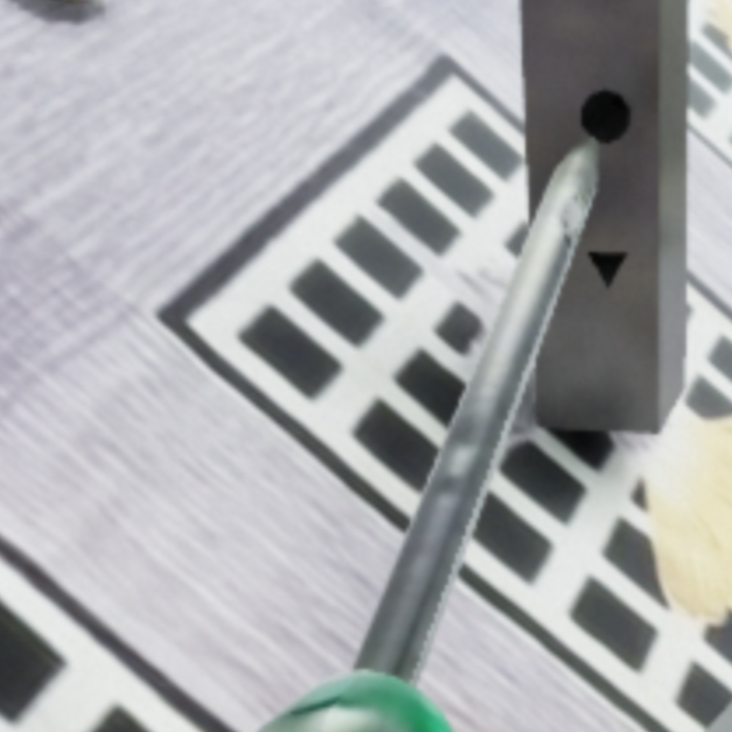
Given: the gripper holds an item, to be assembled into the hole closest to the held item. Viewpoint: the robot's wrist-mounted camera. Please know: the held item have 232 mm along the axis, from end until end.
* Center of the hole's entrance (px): [605, 116]
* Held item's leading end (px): [589, 144]
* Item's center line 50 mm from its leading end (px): [528, 286]
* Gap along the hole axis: 4.3 mm
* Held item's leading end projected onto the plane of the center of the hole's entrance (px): [596, 135]

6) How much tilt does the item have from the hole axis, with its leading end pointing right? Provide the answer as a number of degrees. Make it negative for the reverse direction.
-6

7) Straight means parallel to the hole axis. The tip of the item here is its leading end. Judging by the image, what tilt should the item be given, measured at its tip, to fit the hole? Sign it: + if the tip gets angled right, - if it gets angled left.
6°

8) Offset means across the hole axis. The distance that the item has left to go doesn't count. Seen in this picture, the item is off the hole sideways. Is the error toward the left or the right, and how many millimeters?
Toward the left, 1.1 mm

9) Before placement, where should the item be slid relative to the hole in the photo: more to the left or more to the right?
It should be slid more to the right.

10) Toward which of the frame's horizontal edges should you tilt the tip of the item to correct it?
Toward the bottom edge

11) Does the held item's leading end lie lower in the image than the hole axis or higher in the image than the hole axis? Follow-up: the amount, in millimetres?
Lower, 2.7 mm
